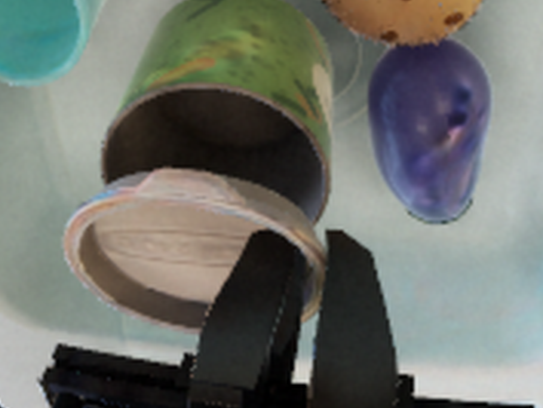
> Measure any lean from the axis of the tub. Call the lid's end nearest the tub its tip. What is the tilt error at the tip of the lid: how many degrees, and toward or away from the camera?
10.0° toward the camera

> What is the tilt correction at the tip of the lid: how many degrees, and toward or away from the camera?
10.0° away from the camera

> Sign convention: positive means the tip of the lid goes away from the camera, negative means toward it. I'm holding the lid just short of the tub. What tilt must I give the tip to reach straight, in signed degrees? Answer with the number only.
10.0
